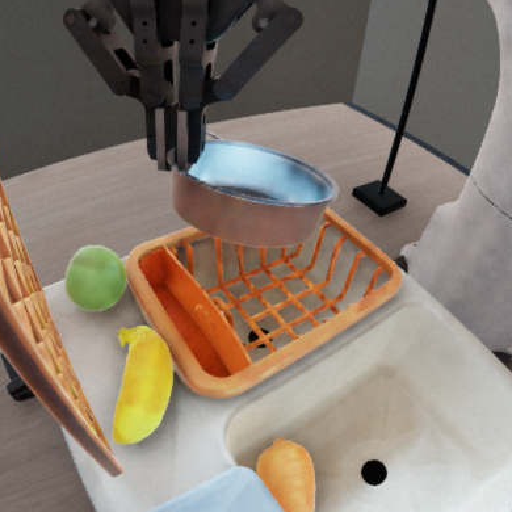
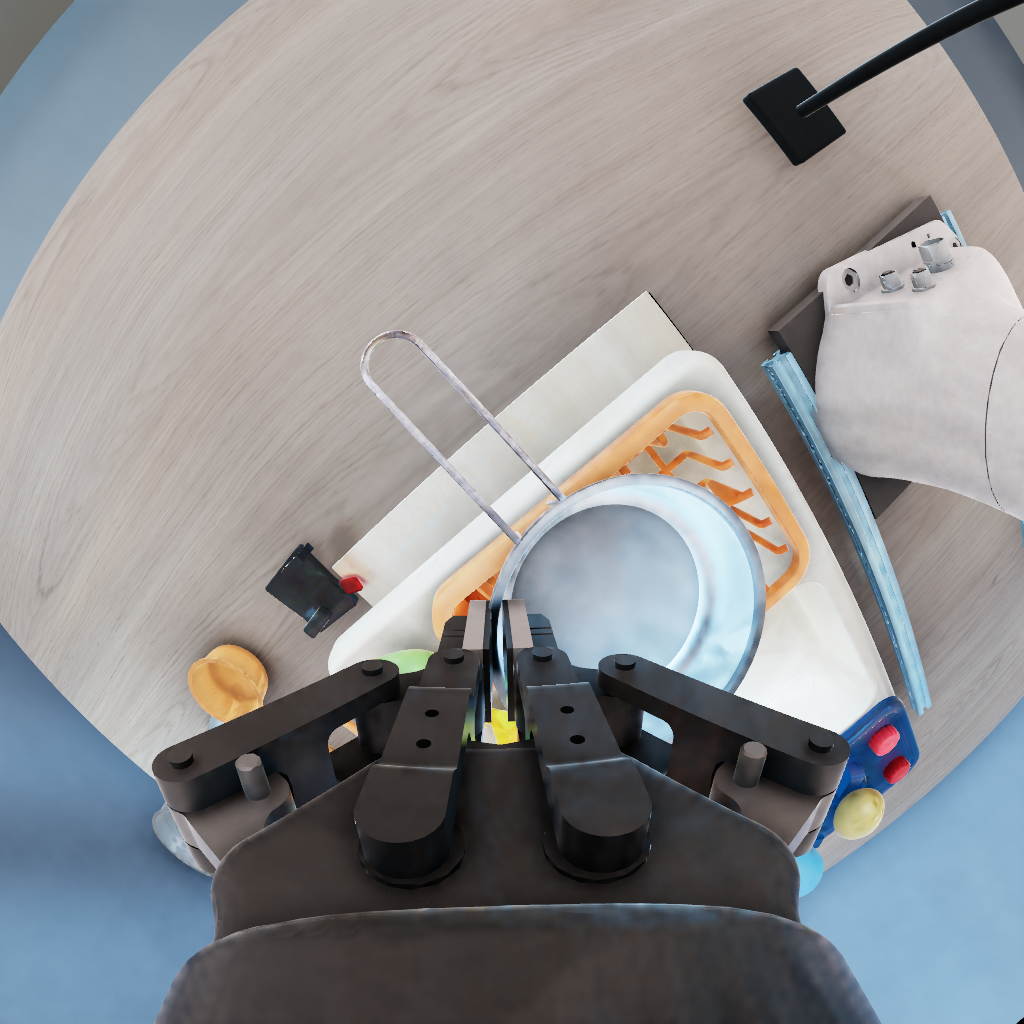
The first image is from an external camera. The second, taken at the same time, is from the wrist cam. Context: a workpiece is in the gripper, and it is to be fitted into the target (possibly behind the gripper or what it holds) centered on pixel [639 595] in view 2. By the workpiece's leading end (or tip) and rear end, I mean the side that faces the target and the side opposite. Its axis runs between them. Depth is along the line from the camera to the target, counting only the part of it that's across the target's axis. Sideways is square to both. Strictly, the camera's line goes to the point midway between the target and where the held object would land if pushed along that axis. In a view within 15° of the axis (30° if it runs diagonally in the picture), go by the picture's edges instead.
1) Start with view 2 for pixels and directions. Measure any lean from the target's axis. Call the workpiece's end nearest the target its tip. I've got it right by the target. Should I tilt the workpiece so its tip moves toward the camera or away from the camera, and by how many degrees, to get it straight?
Tip toward the camera, 8°

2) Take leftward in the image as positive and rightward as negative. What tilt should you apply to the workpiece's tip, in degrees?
-12°

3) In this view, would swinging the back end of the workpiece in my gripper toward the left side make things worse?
No

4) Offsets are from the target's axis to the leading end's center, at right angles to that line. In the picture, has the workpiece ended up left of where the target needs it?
Yes

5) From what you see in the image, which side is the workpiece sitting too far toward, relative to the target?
The left

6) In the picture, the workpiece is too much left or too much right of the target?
Too much left

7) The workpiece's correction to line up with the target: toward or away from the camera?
Away
